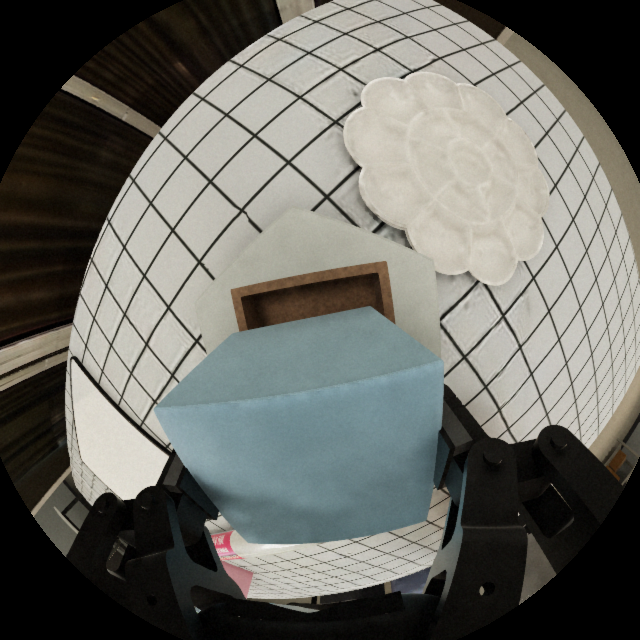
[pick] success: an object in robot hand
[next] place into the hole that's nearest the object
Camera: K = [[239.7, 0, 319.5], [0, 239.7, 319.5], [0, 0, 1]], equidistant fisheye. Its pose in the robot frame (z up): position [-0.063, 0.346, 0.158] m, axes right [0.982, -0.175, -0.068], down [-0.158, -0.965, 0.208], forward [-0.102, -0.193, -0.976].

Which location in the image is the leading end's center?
[314, 383]
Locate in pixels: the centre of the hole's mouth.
[319, 352]
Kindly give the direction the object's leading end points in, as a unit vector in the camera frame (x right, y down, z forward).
[-0.03, -0.22, 0.97]
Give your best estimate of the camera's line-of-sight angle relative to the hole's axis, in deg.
20°
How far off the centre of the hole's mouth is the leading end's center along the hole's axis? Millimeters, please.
6.8 mm
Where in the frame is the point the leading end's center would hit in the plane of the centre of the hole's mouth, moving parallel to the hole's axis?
[315, 377]
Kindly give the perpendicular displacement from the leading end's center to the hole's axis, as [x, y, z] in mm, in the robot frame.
[4.9, 14.6, 0.0]
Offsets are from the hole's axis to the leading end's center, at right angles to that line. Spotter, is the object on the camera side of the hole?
No
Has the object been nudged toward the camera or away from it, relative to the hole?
Away from it
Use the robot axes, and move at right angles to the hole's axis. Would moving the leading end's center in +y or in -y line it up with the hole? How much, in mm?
+y, 14.6 mm
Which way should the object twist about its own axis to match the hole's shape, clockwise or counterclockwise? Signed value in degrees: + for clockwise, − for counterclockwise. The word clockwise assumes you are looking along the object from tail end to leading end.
1
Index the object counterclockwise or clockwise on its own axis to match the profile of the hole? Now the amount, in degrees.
Clockwise, 1°
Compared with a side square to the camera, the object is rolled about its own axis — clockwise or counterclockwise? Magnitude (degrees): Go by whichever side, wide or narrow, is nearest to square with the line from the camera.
Counterclockwise, 10°
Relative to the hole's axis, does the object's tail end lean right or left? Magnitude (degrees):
Right, 6°
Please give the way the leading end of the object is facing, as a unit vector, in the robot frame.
[-0.10, 0.03, -0.99]
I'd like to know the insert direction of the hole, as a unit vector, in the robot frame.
[0.00, 0.00, -1.00]
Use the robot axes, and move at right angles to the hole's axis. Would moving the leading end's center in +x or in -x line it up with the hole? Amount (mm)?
+x, 4.9 mm
